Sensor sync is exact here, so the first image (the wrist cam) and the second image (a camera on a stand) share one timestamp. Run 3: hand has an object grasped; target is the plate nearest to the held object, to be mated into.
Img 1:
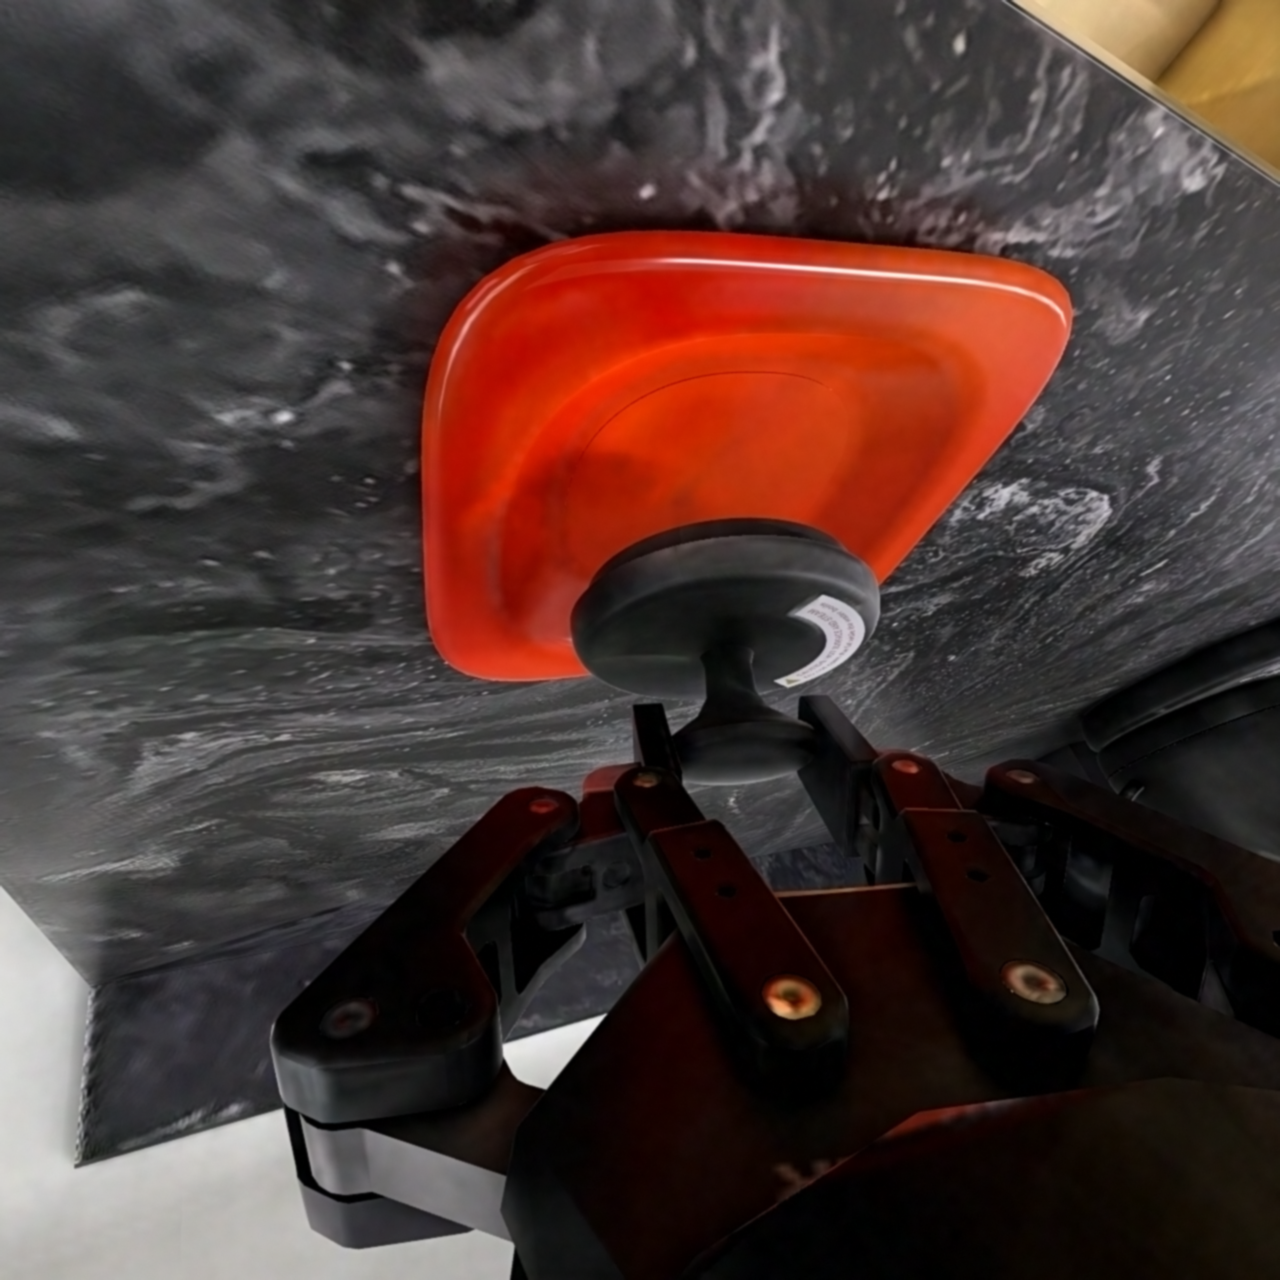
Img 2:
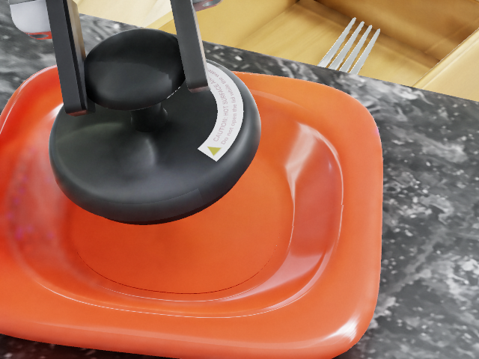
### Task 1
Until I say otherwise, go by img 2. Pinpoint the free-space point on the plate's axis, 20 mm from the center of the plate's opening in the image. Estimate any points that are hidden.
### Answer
(178, 145)
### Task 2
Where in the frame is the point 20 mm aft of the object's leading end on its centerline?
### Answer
(147, 113)
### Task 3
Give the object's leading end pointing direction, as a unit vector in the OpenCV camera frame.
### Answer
[0.15, 0.66, 0.74]
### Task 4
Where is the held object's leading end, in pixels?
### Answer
(159, 152)
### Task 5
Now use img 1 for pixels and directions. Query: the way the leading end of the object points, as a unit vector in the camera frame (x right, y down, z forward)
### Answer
[-0.07, -0.90, 0.42]
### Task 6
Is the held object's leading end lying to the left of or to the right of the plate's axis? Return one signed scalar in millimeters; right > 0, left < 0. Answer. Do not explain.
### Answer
-7
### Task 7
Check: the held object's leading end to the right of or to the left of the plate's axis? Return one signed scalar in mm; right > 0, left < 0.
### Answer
-7
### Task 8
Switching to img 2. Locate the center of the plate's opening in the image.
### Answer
(177, 186)
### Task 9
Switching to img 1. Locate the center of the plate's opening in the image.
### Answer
(722, 532)
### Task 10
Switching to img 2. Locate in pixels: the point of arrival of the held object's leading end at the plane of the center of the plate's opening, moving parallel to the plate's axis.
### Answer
(159, 188)
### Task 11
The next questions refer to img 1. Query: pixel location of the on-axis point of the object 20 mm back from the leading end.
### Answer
(727, 666)
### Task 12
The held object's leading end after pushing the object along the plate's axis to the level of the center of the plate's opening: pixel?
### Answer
(697, 539)
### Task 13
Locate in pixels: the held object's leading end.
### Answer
(718, 593)
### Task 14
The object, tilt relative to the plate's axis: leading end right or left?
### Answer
Right
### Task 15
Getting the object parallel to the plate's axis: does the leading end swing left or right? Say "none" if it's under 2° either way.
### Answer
Left
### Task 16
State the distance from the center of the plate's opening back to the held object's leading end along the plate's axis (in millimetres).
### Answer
18
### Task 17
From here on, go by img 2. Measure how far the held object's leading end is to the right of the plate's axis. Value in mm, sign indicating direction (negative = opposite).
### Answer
-7
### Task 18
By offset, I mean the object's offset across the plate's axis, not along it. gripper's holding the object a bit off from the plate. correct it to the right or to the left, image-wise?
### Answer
to the right
